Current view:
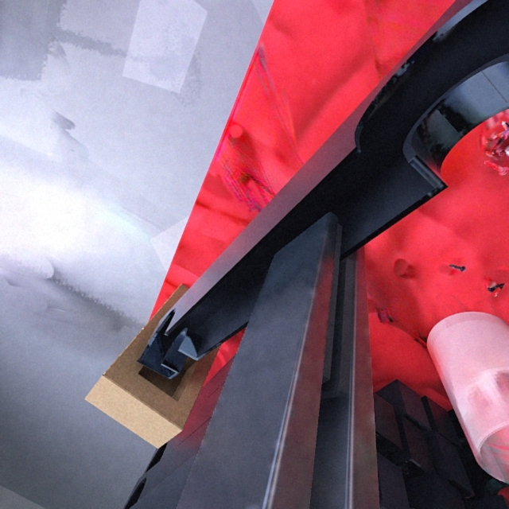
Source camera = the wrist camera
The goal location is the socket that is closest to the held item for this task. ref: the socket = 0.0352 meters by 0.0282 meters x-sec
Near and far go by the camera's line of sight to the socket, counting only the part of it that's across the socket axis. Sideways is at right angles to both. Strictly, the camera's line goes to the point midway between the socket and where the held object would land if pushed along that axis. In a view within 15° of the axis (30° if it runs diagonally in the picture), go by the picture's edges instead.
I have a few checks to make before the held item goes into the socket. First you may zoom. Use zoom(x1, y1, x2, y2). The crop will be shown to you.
zoom(60, 210, 320, 470)
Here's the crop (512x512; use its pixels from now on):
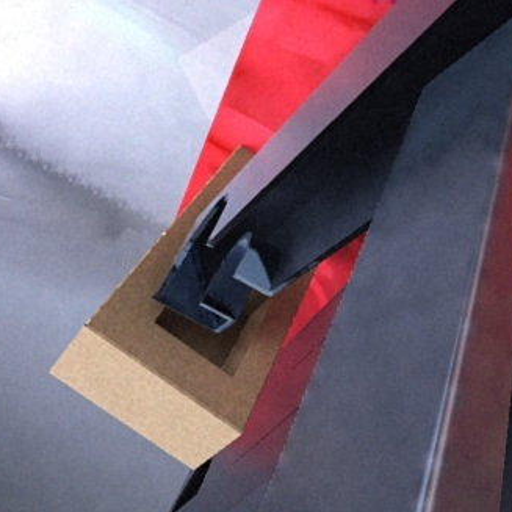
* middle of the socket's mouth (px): (222, 303)
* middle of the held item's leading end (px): (207, 272)
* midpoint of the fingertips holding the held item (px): (504, 75)
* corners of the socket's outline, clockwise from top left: (214, 239), (279, 287), (232, 377), (153, 322)
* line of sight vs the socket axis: 36.0 degrees
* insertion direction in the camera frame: [-0.60, 0.65, 0.47]
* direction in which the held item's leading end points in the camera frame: [-0.58, 0.55, 0.61]
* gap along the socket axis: 6.5 mm
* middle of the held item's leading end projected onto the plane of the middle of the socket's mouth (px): (198, 282)
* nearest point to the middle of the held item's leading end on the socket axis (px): (232, 293)
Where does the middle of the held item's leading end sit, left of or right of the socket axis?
left
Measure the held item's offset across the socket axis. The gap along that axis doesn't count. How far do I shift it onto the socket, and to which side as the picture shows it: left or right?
10.1 mm to the right
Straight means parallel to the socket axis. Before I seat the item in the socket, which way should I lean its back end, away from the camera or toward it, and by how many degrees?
Away from the camera, by 9.3 degrees.
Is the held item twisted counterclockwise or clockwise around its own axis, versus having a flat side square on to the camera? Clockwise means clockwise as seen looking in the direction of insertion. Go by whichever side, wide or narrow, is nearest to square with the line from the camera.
counterclockwise
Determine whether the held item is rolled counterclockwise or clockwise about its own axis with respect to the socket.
counterclockwise
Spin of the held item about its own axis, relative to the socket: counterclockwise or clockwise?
counterclockwise
